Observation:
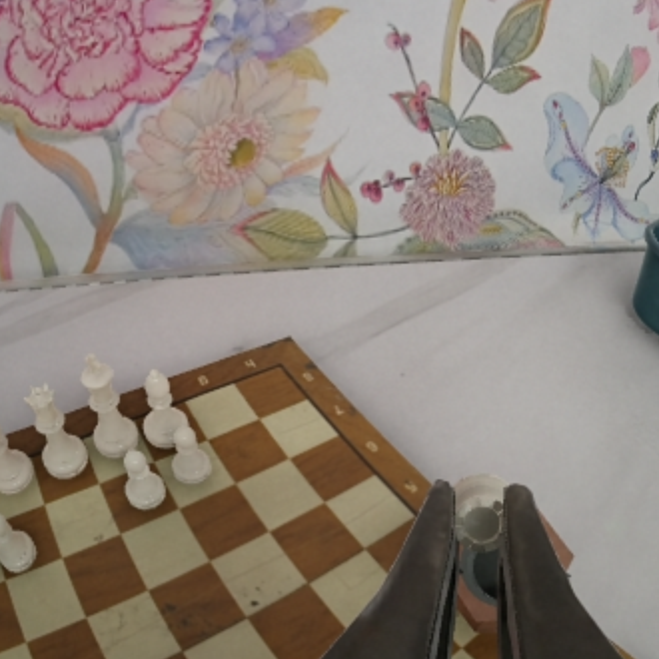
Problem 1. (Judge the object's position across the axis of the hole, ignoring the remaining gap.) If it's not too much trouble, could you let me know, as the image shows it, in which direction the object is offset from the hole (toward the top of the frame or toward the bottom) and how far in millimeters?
Toward the top of the frame, 9 mm
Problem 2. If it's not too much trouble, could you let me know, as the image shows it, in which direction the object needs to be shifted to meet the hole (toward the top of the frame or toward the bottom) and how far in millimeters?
Toward the bottom of the frame, 9 mm
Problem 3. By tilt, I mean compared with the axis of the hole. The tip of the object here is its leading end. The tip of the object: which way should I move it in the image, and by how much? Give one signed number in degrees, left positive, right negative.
-6°
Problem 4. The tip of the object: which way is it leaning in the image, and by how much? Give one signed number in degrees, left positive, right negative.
6°
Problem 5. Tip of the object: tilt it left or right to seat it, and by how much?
Right by 6°
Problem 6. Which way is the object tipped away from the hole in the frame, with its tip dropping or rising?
rising
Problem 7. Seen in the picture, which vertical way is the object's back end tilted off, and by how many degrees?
Down, 17°
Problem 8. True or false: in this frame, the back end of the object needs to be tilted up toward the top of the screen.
True
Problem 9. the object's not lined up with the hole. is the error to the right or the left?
to the left
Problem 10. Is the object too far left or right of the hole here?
left
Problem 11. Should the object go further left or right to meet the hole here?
right
